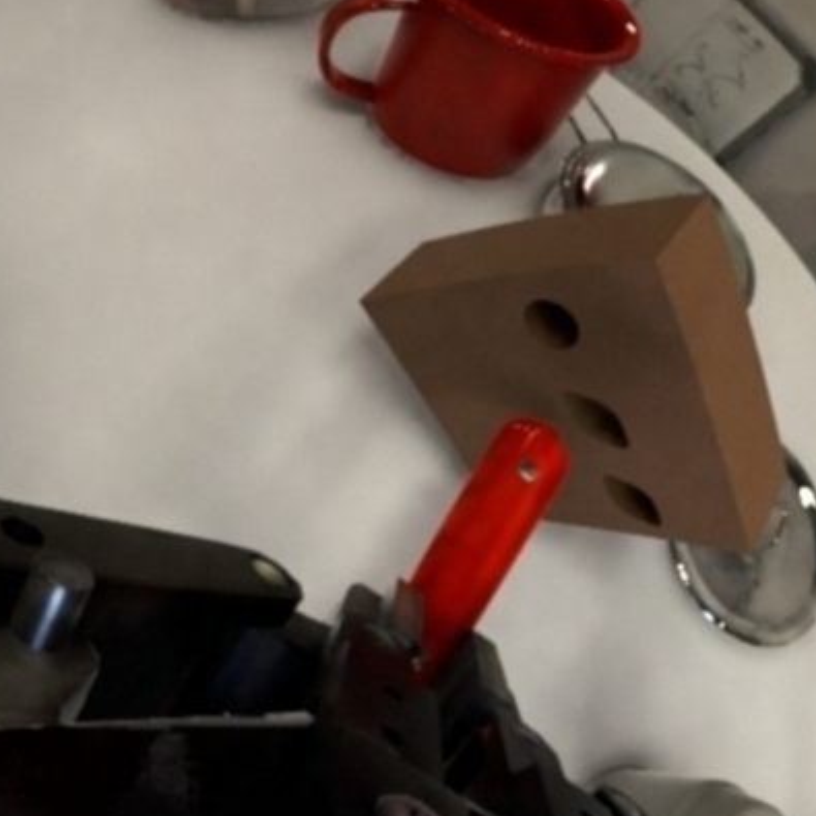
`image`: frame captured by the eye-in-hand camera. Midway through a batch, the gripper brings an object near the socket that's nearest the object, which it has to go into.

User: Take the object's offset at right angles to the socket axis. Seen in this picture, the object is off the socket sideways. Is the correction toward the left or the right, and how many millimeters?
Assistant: Toward the right, 9 mm
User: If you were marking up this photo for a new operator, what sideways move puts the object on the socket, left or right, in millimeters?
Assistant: Right, 9 mm
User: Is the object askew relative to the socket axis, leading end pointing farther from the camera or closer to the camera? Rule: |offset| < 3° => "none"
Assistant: none
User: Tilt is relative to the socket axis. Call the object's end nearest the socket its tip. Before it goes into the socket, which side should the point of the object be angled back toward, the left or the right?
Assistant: It should be angled back toward the right.
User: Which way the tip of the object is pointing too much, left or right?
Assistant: It points too much to the left.
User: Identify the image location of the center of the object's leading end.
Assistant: (547,429)
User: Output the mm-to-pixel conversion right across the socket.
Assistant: 4.0
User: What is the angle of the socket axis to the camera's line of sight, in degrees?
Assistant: 51°
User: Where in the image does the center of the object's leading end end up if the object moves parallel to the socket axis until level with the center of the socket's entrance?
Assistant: (565,404)
